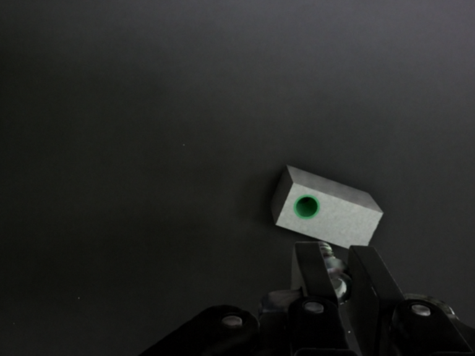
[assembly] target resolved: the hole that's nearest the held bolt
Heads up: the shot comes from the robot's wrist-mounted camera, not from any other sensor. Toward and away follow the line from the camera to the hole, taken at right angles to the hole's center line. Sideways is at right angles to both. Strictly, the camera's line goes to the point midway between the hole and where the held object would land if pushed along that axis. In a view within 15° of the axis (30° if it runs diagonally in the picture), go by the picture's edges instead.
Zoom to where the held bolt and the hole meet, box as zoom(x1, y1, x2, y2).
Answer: zoom(260, 190, 410, 340)
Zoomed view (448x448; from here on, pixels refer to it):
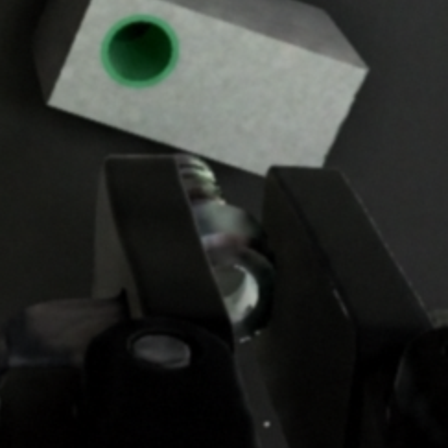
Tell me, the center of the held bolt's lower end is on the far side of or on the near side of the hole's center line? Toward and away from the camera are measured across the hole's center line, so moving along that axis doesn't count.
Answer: far side
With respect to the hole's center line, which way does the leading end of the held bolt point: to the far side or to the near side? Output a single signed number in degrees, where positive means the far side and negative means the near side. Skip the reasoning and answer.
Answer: 0
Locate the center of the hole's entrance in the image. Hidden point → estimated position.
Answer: (140, 51)
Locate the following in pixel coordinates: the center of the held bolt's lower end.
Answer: (179, 185)
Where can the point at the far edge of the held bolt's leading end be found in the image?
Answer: (191, 213)
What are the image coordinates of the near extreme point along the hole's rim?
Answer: (128, 23)
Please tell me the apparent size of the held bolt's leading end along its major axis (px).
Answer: 70 px
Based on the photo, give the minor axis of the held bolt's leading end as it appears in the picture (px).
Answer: 62 px
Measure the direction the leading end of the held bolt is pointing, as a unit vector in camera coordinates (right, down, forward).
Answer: [-0.04, -0.32, 0.95]
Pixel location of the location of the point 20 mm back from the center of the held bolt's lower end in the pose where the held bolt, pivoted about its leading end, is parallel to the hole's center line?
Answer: (214, 273)
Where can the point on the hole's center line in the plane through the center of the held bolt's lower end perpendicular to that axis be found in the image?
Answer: (182, 153)
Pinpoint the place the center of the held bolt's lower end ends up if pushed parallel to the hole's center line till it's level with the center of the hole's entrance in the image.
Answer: (138, 79)
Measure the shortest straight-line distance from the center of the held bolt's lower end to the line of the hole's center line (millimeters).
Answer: 4 mm
